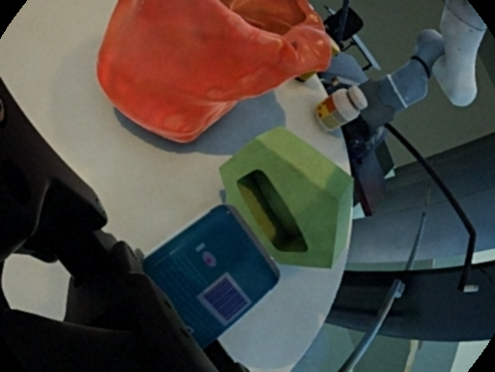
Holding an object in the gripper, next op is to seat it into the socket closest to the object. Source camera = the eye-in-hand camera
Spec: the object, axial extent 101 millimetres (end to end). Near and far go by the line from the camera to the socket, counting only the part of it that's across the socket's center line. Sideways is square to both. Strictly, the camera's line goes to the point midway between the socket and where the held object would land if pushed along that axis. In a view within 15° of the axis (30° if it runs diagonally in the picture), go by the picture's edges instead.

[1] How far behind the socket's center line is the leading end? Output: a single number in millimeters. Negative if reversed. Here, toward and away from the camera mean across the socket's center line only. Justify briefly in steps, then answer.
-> Leading end at [249, 240], socket at [270, 215]
Gap along the axis ≈ 25.4 mm
Pushed straight in, it lands at [275, 216]
Its miss has a component of 2.8 px toward the viewer
Scale that way ≈ 0.81 px/mm
Offset = 2.8 / 0.81 = 3.5 mm
=> -3.5
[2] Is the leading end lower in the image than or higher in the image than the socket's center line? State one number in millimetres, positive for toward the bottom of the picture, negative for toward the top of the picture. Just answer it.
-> 2.6
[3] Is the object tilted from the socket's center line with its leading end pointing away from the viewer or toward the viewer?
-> toward
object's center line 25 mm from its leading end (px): [217, 266]
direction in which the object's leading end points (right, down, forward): [0.72, -0.52, 0.46]
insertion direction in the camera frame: [0.69, -0.47, 0.55]
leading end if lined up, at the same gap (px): [244, 238]
